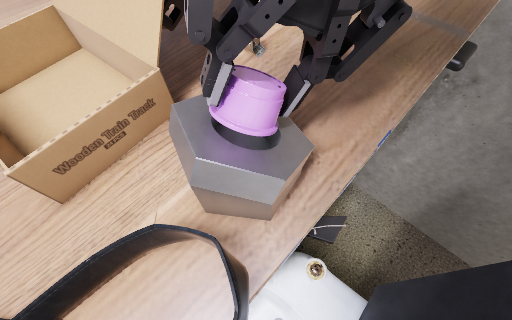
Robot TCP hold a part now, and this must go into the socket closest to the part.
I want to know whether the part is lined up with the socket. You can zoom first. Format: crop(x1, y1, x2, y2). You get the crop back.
crop(170, 30, 330, 190)
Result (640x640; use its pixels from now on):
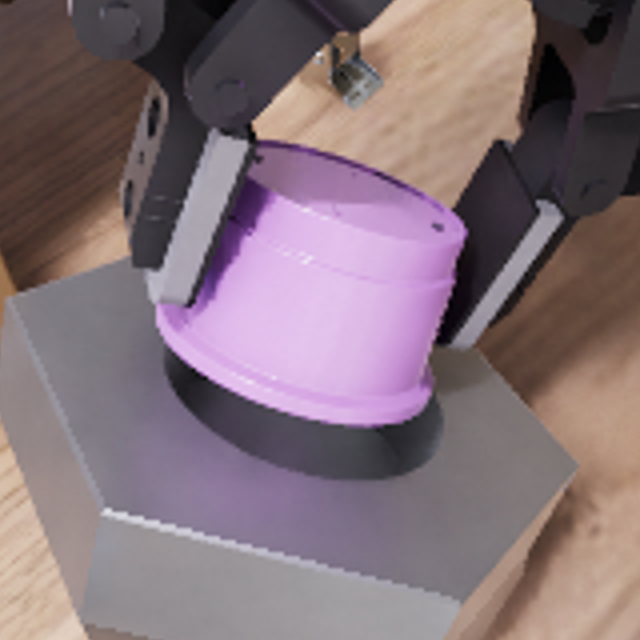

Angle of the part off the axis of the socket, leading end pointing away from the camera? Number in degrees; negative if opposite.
-7

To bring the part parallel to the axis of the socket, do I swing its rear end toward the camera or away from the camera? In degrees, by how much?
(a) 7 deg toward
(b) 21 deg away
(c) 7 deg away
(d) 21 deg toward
a

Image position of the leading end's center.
(295, 349)

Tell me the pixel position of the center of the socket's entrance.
(308, 383)

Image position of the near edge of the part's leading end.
(273, 408)

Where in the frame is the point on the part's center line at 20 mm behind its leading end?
(325, 258)

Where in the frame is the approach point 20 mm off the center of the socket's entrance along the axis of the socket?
(337, 300)

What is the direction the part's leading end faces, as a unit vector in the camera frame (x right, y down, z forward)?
[-0.32, 0.79, 0.52]

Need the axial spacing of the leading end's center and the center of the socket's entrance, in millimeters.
5.0 mm

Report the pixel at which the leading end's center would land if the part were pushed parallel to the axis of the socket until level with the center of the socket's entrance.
(289, 369)

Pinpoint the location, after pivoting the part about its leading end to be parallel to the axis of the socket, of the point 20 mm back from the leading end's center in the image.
(324, 263)

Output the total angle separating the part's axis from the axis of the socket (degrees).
7 deg
